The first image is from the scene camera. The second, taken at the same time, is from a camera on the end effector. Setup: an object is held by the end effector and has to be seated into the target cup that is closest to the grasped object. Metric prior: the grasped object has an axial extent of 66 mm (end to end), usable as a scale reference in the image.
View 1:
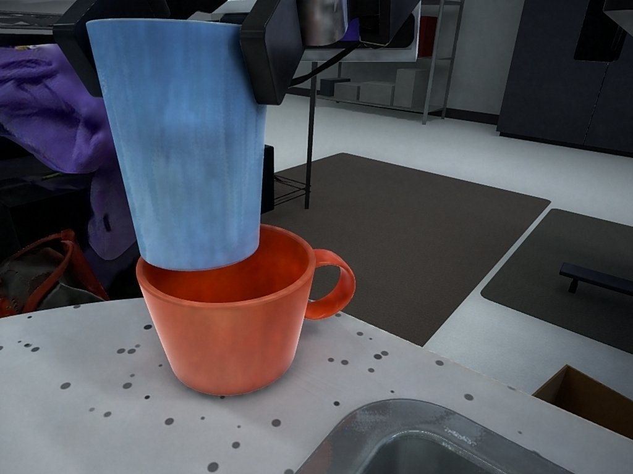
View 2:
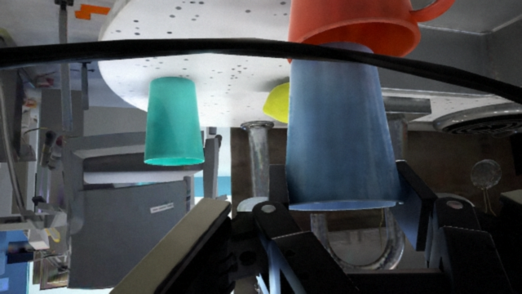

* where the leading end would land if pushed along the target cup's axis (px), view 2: [331, 55]
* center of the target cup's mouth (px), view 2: [351, 52]
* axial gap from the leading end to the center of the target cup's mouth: 2.9 mm
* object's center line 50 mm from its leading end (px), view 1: [188, 89]
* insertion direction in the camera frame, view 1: [-0.04, 0.90, 0.43]
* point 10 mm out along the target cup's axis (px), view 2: [353, 73]

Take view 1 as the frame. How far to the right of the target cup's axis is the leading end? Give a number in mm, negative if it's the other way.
-8.7

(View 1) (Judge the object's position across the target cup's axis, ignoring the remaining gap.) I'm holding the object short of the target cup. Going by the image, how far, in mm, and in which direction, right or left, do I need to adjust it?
8.7 mm, right

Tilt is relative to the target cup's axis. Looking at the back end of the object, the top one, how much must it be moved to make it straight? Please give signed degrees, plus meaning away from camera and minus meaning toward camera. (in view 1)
-5°

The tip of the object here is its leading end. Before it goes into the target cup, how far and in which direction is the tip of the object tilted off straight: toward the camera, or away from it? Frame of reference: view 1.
5° toward the camera
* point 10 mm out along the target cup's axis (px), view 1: [227, 229]
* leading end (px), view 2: [331, 61]
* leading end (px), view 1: [201, 247]
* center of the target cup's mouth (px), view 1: [229, 256]
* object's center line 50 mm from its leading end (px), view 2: [339, 169]
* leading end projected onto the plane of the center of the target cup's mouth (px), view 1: [202, 255]

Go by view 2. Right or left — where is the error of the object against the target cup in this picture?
Left

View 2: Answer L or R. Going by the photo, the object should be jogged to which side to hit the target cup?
R
